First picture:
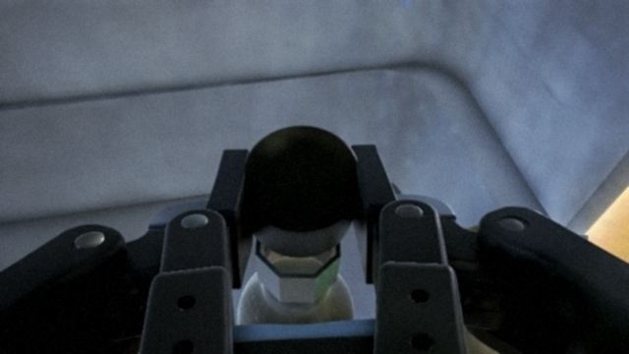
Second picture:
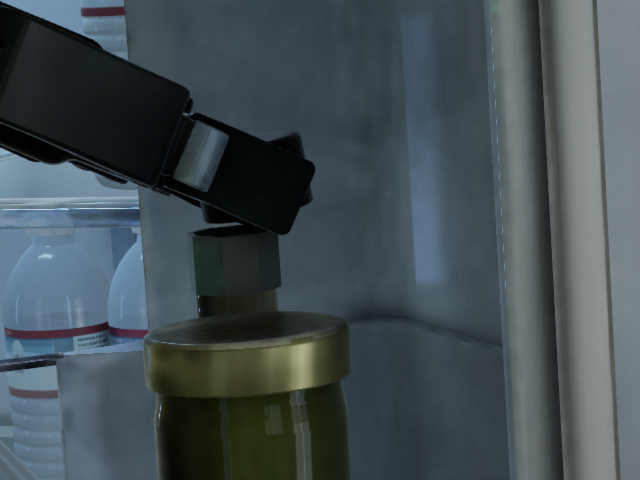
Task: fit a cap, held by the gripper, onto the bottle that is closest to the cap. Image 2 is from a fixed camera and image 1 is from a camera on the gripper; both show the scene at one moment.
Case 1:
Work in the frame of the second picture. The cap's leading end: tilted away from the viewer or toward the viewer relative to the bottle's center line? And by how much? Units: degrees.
away, 1.4 degrees
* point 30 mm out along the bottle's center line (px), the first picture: [298, 175]
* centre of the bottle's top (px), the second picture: [231, 230]
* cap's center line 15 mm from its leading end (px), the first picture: [300, 181]
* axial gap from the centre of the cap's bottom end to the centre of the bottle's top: 4.7 mm
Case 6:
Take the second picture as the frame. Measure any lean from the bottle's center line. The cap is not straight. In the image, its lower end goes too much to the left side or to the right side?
right
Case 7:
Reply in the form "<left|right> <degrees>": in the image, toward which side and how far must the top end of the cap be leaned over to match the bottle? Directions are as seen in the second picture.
right 7.3
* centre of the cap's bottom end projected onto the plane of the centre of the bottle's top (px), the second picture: [259, 228]
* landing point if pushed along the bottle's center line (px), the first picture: [300, 216]
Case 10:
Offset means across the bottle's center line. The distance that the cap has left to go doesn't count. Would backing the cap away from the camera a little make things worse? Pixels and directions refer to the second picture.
Yes
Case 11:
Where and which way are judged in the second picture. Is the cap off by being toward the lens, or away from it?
Away from the lens, 0.9 mm.
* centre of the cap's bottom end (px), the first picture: [300, 207]
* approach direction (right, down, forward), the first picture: [-0.03, 0.60, 0.80]
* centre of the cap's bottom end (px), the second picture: [258, 211]
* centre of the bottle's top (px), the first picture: [298, 239]
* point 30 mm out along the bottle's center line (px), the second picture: [224, 122]
